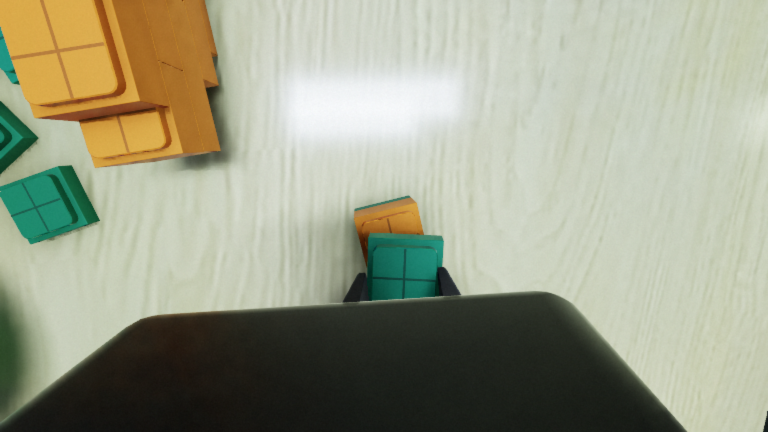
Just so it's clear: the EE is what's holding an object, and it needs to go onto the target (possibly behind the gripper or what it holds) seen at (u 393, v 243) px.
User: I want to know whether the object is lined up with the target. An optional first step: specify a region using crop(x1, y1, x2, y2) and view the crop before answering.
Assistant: crop(320, 180, 490, 350)
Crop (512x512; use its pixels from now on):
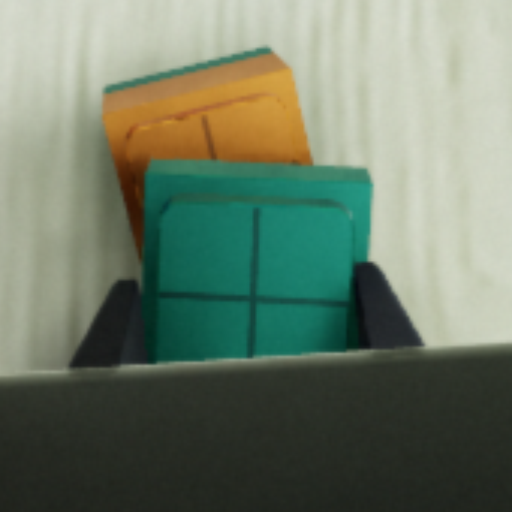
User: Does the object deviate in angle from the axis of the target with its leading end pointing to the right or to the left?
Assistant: right
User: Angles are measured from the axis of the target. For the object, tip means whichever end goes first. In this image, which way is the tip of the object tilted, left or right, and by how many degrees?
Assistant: Right, 7 degrees
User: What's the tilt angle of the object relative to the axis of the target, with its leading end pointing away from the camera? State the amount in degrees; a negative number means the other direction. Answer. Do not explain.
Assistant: 3
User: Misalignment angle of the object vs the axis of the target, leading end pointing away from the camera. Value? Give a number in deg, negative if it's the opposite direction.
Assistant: 3
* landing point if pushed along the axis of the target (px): [243, 236]
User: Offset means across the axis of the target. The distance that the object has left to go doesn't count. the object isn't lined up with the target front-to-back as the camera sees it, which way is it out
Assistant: back, away from the camera
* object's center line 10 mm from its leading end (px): [253, 288]
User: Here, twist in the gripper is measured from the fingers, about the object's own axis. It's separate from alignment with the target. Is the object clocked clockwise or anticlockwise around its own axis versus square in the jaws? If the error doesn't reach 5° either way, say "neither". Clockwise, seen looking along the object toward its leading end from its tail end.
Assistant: clockwise
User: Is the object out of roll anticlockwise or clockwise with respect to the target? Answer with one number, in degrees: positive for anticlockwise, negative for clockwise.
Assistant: -15
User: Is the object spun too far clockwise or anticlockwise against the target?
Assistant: clockwise
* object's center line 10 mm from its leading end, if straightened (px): [262, 289]
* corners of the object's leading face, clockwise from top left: [151, 157], [367, 167], [355, 372], [146, 361]
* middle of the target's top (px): [221, 191]
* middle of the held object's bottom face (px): [254, 266]
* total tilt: 7°
